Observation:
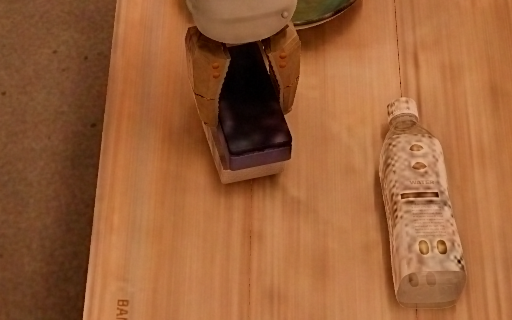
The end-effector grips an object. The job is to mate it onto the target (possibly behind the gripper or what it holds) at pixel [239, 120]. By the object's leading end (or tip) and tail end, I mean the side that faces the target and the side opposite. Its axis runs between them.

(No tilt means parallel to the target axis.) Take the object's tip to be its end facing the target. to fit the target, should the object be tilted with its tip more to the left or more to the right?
left
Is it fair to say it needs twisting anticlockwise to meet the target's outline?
Yes
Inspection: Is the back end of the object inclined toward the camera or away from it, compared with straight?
The back end is inclined 3° away from the camera.
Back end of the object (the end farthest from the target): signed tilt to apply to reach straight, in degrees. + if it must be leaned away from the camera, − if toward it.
-3°
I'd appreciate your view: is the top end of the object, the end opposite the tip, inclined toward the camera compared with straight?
No
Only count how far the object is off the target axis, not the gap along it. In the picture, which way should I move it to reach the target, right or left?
left
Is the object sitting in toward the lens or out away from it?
in
